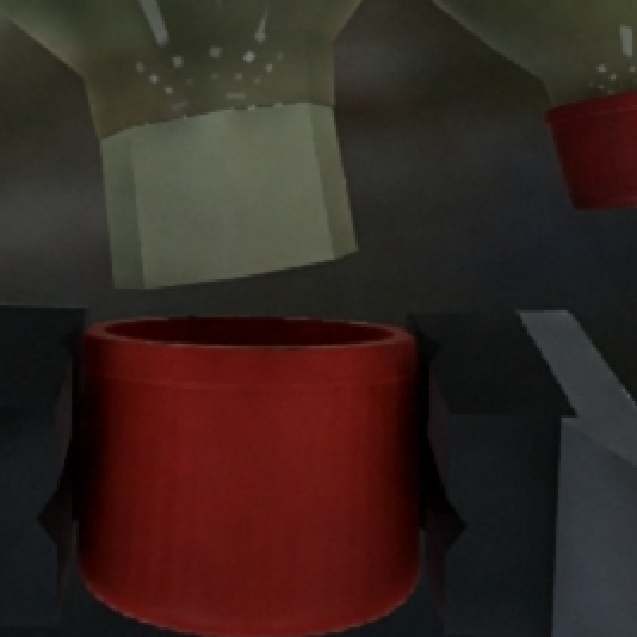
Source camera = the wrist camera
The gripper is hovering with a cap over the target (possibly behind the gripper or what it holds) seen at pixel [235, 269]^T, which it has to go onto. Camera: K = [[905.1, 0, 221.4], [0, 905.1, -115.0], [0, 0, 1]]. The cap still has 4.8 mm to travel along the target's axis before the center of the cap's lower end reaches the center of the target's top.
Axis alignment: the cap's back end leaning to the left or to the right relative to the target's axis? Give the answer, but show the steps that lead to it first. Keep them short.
Leading end at [248, 329]
10 mm back along its center line: [248, 454]
If it were straight, that would be at [265, 452]
The difference has a component of 17.0 px to the left
At about 11.23 px/mm, that's 17.0 / 11.23 = 1.5 mm
Its back end leans asin(1.5 / 10) = 9° that way, so its leading end points to the right
So: Left
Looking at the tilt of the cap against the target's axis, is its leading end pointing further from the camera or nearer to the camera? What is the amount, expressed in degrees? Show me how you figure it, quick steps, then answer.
Leading end at [248, 329]
10 mm back along its center line: [248, 454]
If it were straight, that would be at [265, 452]
The difference has a component of 0.5 px nearer to the camera
At about 2.79 px/mm, that's 0.5 / 2.79 = 0.2 mm
Its back end leans asin(0.2 / 10) = 1° that way, so its leading end points further from the camera
So: Further, 1°
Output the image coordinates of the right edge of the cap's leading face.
[415, 332]
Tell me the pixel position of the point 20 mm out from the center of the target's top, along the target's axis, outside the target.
[265, 492]
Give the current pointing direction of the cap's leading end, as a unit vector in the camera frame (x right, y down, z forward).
[0.01, -0.93, 0.36]
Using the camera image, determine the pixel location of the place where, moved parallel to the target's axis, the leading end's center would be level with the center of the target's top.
[240, 274]
